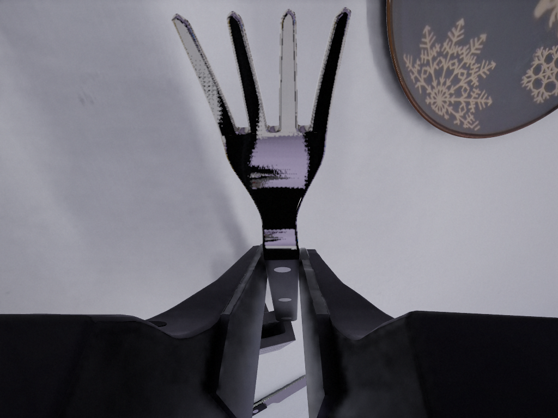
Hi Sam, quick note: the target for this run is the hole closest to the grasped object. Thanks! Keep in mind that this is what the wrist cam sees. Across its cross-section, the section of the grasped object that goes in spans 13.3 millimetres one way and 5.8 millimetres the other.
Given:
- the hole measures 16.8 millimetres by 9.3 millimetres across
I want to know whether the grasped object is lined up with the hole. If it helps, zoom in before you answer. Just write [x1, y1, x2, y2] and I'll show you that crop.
[240, 260, 340, 360]
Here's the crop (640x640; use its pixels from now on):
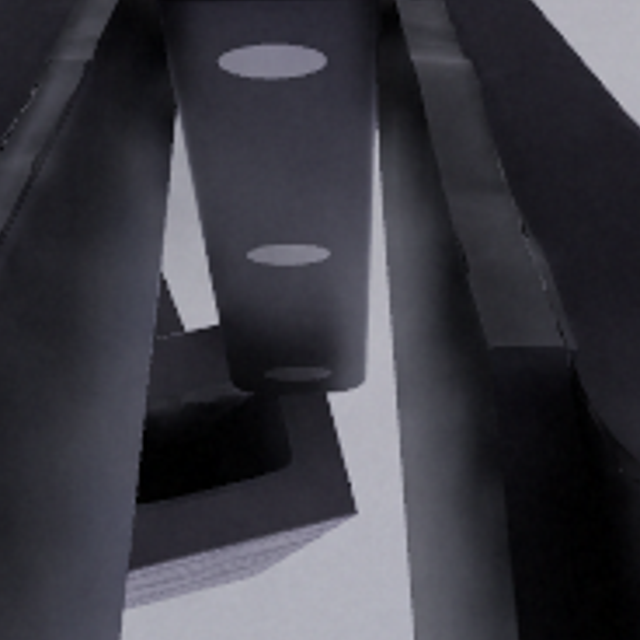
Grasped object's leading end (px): (298, 368)
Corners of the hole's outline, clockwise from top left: (108, 410), (272, 371), (296, 467), (129, 509)
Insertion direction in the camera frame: [-0.18, 0.44, 0.88]
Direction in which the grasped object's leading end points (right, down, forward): [0.03, 0.46, 0.89]
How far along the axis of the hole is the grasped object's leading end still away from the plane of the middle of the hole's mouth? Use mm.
Hard to tell from nearly end-on: probably 0 to 20 mm. A look from the side would settle it.
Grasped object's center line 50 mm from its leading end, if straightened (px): (423, 250)
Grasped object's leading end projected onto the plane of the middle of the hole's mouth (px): (293, 373)
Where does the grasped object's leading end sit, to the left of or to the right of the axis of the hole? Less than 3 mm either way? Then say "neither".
Right
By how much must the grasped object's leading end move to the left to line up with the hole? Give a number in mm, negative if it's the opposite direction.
9
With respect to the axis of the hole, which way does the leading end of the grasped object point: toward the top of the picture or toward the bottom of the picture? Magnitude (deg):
0°
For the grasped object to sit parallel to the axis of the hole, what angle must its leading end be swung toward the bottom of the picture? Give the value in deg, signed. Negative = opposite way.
0
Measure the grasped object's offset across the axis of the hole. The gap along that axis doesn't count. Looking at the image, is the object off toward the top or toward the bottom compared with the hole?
It's off toward the top of the image.
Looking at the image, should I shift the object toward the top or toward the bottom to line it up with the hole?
Shift it toward the bottom of the image.
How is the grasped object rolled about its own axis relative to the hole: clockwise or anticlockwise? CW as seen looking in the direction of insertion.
Clockwise
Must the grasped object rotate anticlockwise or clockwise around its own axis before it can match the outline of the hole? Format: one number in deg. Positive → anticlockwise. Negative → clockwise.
14
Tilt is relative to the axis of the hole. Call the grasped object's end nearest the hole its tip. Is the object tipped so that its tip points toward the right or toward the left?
Its tip points toward the right.
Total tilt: 12°
